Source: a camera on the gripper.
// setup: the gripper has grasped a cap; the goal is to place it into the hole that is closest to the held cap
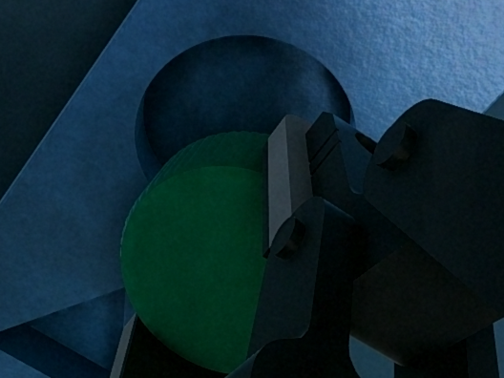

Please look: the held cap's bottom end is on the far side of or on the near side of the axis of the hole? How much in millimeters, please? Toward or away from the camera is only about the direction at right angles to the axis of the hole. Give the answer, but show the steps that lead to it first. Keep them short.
Leading end at (248, 233), hole at (244, 141)
Gap along the axis ≈ 6.1 mm
Pushed straight in, it lands at (249, 216)
Its miss has a component of 74.8 px to the far side
Scale that way ≈ 4.45 px/mm
Offset = 74.8 / 4.45 = 16.8 mm
Answer: 16.8 mm to the far side

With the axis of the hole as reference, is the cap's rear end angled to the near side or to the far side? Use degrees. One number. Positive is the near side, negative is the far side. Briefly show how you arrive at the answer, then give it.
Leading end at (248, 233)
10 mm back along its center line: (237, 257)
If it were straight, that would be at (247, 263)
The difference has a component of 5.3 px to the near side
At about 4.59 px/mm, that's 5.3 / 4.59 = 1.2 mm
Its rear end leans asin(1.2 / 10) = 7° that way, so its leading end points to the far side
Answer: 7

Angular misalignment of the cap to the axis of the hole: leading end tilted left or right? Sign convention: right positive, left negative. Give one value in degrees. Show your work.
Leading end at (248, 233)
10 mm back along its center line: (237, 257)
If it were straight, that would be at (247, 263)
The difference has a component of 9.5 px left
At about 5.52 px/mm, that's 9.5 / 5.52 = 1.7 mm
Its rear end leans asin(1.7 / 10) = 10° that way, so its leading end points right
Answer: 10
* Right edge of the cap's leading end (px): (357, 247)
